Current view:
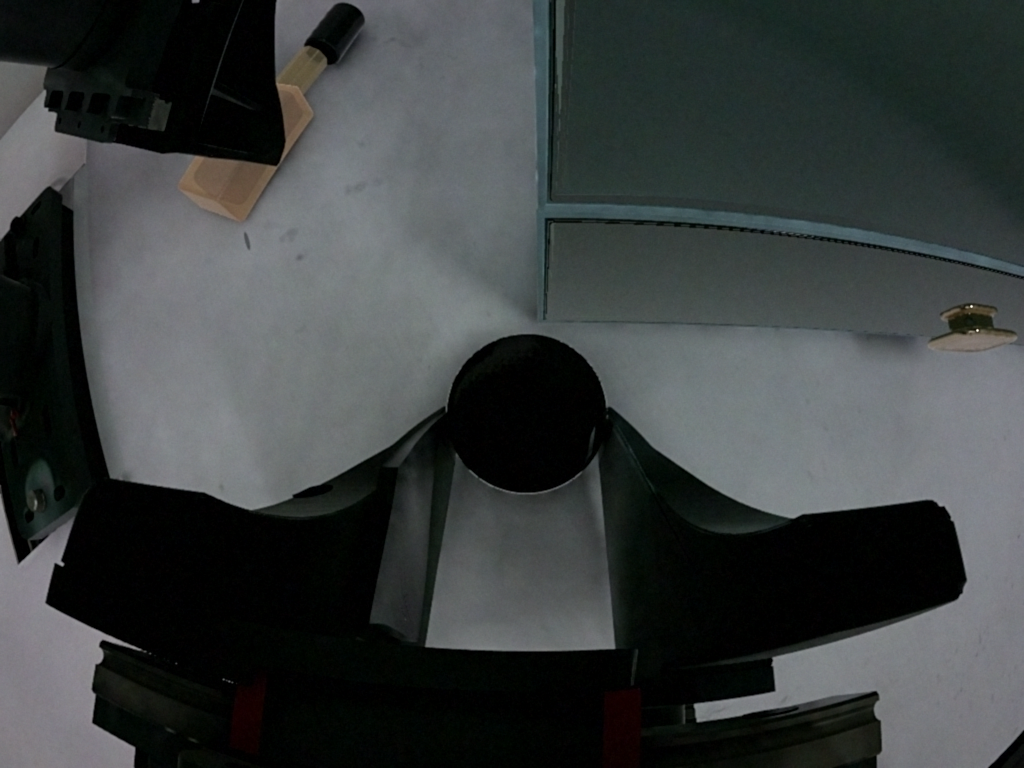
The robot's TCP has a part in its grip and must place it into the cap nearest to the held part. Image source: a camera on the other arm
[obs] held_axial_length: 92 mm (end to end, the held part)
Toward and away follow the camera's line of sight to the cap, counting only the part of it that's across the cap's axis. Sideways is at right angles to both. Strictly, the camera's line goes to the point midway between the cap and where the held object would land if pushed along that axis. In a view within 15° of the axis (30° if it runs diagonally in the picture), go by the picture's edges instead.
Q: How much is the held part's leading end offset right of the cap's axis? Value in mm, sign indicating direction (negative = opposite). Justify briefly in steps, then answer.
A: Leading end at x=314, y=56, cap at x=321, y=52
Gap along the axis ≈ 3.7 mm
Pushed straight in, it lands at x=317, y=51
Its miss has a component of 3.1 px left
Scale that way ≈ 1.84 px/mm
Offset = 3.1 / 1.84 = 1.7 mm
Answer: -1.7
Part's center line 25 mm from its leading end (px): x=285, y=91
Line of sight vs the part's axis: 61 degrees
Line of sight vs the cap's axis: 55 degrees
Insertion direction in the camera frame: [0.30, -0.95, 0.13]
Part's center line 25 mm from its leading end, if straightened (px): x=290, y=92
